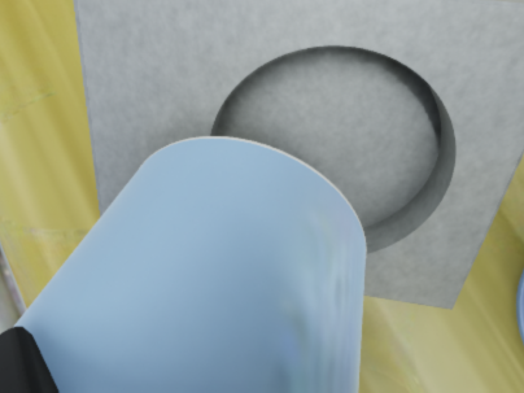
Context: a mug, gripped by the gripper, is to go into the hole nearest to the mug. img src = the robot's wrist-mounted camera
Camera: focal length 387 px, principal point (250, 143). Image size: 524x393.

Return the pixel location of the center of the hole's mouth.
(326, 166)
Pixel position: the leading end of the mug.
(241, 234)
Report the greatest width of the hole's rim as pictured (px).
248
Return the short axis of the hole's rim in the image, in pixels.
212
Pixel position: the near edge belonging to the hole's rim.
(344, 46)
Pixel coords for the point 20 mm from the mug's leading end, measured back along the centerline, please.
(222, 284)
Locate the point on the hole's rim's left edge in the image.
(208, 154)
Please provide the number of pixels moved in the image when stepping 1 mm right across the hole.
3.0
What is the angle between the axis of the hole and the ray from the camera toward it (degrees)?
30
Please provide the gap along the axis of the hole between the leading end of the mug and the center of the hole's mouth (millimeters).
15
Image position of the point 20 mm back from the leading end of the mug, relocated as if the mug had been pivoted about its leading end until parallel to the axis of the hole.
(231, 278)
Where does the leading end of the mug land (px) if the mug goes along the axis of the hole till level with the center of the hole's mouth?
(248, 207)
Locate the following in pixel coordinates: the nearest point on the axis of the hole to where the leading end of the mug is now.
(328, 191)
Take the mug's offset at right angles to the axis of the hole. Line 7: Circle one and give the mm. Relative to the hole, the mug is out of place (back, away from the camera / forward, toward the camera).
Back, away from the camera, 21 mm
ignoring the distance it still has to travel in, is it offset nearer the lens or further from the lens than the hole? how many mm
further from the lens, 21 mm
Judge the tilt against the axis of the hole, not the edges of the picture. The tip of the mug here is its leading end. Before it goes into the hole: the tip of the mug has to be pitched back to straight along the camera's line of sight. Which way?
Away from the lens
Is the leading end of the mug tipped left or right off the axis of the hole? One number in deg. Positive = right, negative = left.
8
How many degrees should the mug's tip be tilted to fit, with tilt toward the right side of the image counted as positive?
-8°
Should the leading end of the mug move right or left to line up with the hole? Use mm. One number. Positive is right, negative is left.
26
